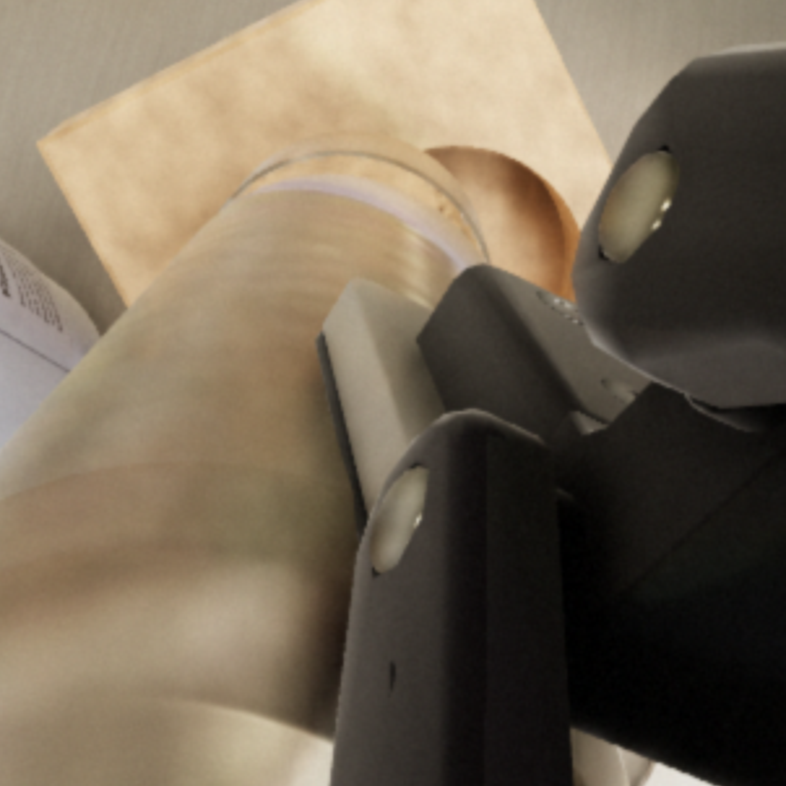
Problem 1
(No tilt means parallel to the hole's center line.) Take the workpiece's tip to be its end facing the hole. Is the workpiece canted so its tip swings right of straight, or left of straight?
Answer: Right

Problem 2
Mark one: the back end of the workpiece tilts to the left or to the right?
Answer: left

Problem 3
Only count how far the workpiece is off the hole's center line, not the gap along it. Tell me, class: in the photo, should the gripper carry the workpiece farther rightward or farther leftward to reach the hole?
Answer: It should carry it farther rightward.

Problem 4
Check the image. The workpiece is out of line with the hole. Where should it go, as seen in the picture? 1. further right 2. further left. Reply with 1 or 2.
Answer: 1

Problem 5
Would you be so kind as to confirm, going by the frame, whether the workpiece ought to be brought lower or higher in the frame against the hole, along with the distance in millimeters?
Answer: Lower, 6.3 mm
